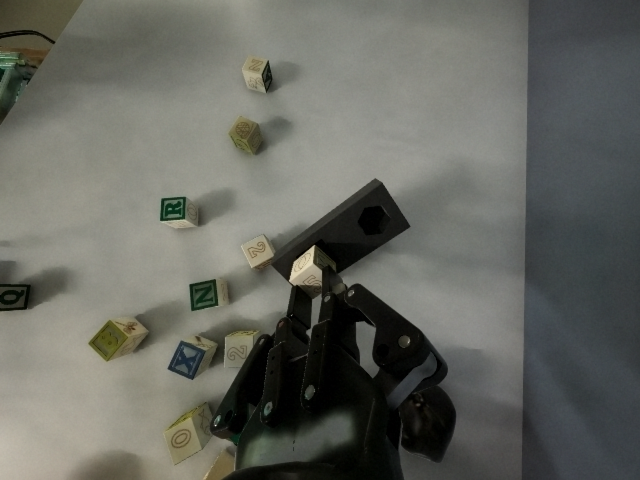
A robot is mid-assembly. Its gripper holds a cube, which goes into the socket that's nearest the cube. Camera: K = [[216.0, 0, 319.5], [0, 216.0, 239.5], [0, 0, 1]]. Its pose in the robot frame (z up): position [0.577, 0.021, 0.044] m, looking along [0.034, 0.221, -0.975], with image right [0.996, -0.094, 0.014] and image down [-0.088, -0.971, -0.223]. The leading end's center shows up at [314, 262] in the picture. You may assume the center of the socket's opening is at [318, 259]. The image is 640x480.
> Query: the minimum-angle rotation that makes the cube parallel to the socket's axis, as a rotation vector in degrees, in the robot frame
[-5, 3, 2]

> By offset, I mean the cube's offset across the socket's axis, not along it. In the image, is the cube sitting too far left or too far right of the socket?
Left

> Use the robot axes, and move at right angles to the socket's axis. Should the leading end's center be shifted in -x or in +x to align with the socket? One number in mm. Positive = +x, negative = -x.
3.7

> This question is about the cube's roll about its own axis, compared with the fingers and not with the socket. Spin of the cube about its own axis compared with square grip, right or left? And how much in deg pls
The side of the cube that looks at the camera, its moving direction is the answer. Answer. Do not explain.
Left, 7°

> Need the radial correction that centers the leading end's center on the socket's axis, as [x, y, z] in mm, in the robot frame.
[3.7, 1.3, 1.3]

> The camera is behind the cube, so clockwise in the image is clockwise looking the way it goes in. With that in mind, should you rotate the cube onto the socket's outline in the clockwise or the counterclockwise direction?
Rotate it in the clockwise direction.

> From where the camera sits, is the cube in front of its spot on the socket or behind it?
behind

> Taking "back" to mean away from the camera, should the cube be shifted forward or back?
forward

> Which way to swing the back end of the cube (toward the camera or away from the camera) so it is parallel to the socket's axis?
Toward
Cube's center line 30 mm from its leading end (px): [312, 282]
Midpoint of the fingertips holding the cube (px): [317, 282]
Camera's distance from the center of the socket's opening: 21.8 cm
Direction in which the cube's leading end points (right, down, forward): [0.04, -0.49, 0.87]
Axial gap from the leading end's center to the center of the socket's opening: 3.1 mm
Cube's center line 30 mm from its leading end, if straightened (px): [314, 279]
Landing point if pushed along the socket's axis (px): [314, 260]
